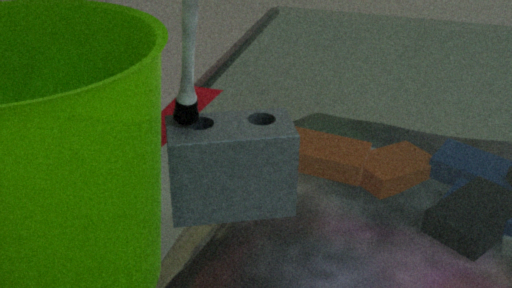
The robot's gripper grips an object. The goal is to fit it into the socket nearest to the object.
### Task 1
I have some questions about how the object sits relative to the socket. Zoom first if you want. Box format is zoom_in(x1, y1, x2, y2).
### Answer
zoom_in(130, 30, 250, 150)
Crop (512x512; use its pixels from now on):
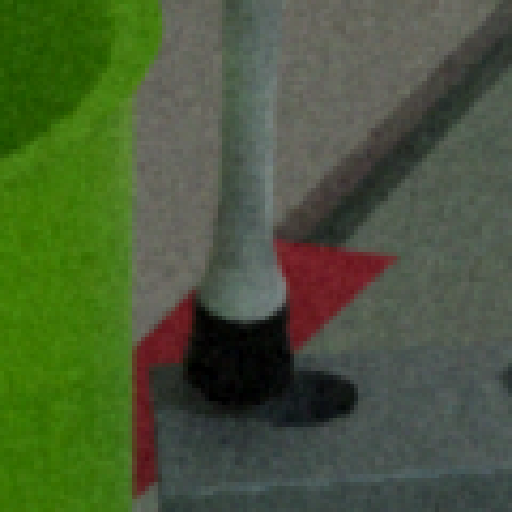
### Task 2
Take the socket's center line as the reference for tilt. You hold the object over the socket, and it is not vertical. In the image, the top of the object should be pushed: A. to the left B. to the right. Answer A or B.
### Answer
A
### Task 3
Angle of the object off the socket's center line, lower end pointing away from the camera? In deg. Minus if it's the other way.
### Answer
14
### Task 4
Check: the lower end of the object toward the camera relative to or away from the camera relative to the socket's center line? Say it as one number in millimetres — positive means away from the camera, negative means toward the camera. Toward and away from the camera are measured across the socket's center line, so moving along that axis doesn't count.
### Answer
1.5
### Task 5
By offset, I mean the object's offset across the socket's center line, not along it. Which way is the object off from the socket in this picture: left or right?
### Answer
left
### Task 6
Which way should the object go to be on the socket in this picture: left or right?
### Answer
right
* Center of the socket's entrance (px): (297, 397)
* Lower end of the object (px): (238, 374)
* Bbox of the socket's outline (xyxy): [236, 370, 358, 426]
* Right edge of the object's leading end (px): (295, 374)
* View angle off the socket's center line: 63°
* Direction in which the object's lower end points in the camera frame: [-0.11, 0.73, 0.68]
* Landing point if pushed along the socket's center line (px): (239, 395)
